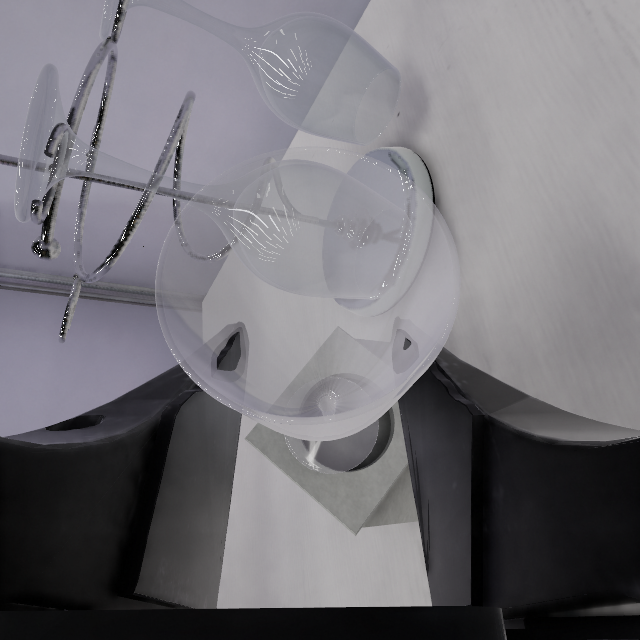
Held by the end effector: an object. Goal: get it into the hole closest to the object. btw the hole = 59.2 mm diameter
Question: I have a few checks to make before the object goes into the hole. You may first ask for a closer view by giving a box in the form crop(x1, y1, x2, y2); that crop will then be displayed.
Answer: crop(200, 230, 450, 480)
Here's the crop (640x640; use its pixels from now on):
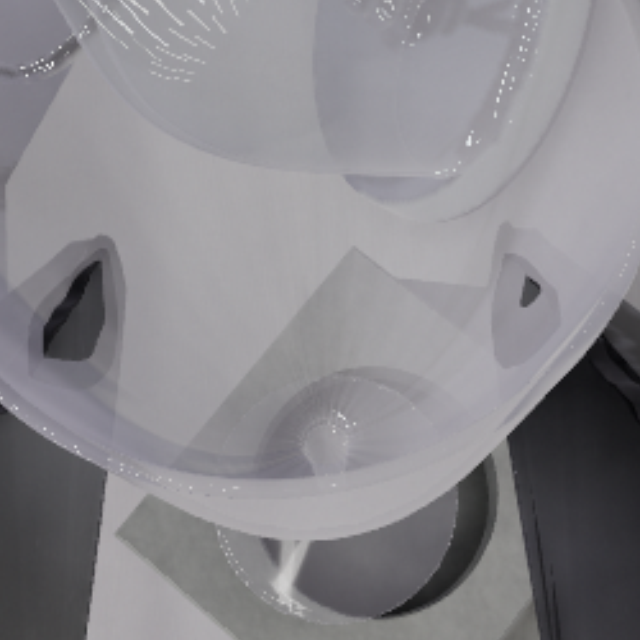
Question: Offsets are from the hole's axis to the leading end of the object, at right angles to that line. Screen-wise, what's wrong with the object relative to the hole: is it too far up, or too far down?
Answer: It's too far down on the screen.
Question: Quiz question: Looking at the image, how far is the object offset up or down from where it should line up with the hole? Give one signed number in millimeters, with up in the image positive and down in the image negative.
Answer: -2.0 mm
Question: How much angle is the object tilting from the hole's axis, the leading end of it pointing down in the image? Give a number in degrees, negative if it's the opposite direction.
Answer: 4
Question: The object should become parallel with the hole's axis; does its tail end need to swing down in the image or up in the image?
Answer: Down
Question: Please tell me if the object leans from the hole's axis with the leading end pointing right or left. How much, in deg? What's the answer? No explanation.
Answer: Right, 1°
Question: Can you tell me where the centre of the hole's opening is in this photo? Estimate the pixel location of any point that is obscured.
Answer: (373, 489)
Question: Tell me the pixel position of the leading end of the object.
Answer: (334, 495)
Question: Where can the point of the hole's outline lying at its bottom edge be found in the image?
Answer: (376, 619)
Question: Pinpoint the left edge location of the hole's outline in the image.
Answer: (250, 489)
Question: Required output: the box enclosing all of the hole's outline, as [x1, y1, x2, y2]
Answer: [250, 366, 497, 618]
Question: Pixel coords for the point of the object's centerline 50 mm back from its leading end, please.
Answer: (328, 460)
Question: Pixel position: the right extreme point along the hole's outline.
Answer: (498, 488)
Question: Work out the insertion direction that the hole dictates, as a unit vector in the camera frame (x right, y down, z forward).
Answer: [0.02, 0.28, 0.96]
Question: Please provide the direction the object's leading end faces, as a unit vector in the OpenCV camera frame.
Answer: [0.04, 0.35, 0.94]
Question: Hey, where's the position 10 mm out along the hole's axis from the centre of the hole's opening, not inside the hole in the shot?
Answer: (375, 485)
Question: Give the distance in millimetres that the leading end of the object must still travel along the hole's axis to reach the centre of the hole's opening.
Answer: Unclear from nearly end-on: about 0 to 18 mm. A side view would settle it.
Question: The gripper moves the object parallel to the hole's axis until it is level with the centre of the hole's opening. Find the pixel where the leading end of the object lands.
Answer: (334, 497)
